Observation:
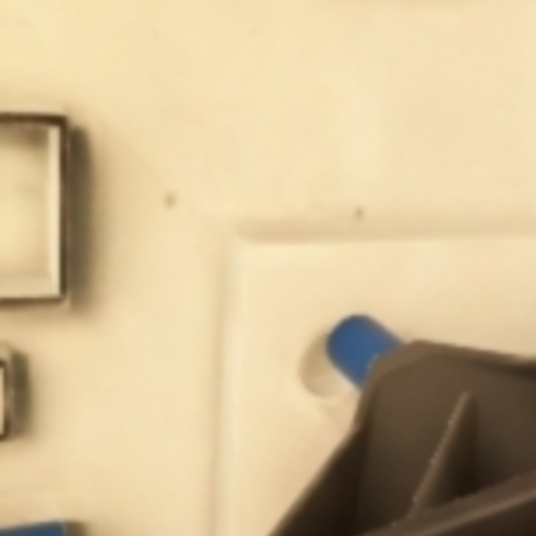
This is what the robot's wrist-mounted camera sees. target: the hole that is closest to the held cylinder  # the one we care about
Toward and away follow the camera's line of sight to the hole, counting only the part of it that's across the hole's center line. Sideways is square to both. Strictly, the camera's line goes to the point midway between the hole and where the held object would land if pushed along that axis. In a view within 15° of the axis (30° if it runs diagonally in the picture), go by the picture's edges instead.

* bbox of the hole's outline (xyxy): [300, 332, 365, 398]
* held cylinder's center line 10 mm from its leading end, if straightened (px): [372, 357]
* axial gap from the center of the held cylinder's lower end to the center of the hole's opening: 1.6 mm
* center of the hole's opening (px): [332, 365]

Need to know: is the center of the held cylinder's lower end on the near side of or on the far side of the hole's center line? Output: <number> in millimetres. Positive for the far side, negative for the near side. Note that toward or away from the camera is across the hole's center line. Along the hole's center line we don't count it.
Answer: 0.1

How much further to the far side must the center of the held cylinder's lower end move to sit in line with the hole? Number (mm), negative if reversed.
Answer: -0.1
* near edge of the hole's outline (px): [309, 345]
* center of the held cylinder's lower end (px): [355, 343]
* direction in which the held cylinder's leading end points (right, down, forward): [-0.39, -0.23, 0.89]

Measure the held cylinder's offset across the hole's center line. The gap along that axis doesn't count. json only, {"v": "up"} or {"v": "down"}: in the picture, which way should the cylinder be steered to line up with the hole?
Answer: {"v": "down"}

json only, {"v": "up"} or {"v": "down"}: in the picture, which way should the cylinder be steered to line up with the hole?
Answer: {"v": "down"}
